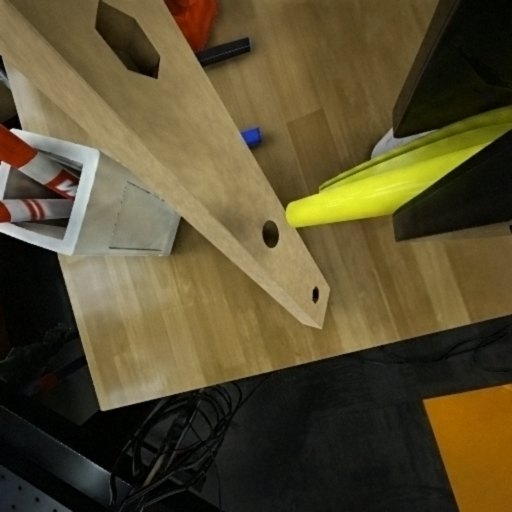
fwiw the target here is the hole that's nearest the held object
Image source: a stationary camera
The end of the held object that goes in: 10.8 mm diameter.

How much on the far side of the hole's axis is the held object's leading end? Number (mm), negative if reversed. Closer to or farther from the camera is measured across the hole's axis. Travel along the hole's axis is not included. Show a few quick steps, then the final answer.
Leading end at (293, 215), hole at (271, 234)
Gap along the axis ≈ 15.0 mm
Pushed straight in, it lands at (265, 220)
Its miss has a component of 3.4 px towards the camera
Scale that way ≈ 1.21 px/mm
Offset = 3.4 / 1.21 = 2.8 mm
So: -2.8
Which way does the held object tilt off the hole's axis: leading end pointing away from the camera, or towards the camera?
away
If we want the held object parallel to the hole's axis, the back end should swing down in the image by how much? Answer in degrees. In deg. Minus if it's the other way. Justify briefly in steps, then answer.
Leading end at (293, 215)
30 mm back along its center line: (380, 194)
If it were straight, that would be at (383, 197)
The difference has a component of 2.2 px up in the image
At about 3.57 px/mm, that's 2.2 / 3.57 = 0.6 mm
Its back end leans asin(0.6 / 30) = 1° that way, so its leading end points down in the image
So: +1
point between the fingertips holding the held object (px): (447, 172)
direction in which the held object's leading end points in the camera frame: [-0.63, -0.01, 0.78]
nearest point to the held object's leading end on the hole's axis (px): (298, 230)
